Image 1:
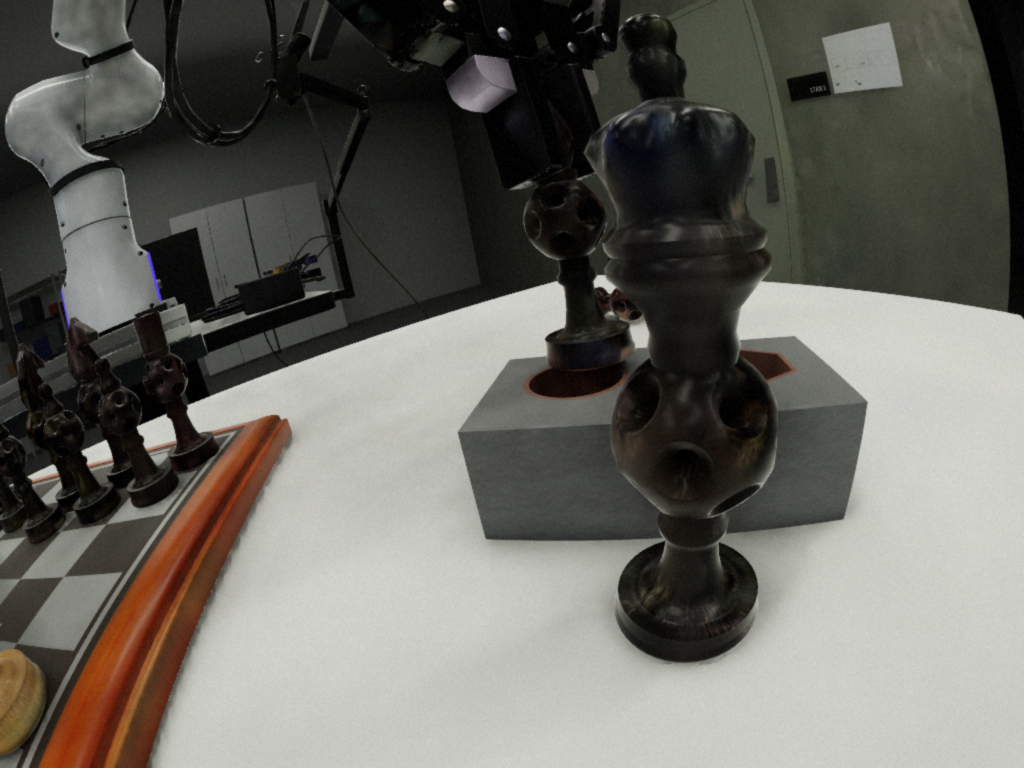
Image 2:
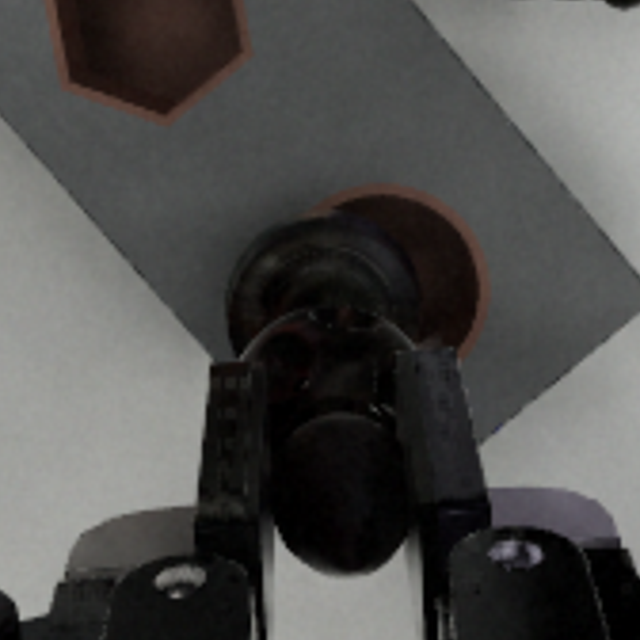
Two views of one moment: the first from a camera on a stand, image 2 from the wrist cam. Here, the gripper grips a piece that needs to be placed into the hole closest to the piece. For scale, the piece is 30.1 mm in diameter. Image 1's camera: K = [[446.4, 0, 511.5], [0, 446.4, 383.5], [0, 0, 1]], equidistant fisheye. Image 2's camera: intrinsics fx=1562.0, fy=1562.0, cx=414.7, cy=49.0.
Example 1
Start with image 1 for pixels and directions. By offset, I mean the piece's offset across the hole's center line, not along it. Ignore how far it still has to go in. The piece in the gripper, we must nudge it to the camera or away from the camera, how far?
To the camera, 7 mm.

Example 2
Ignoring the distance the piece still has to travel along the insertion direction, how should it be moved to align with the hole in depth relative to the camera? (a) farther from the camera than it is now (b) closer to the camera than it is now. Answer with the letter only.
b

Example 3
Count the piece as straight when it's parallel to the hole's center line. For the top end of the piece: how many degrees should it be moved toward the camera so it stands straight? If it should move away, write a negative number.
+2°

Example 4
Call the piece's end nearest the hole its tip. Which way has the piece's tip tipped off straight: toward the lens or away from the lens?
Toward the lens, by 2°.

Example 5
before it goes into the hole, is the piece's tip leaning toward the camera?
yes

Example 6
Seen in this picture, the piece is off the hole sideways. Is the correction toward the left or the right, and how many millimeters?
Toward the left, 6 mm

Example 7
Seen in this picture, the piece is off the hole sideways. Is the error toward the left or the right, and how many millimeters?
Toward the right, 6 mm

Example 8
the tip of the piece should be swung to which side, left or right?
left
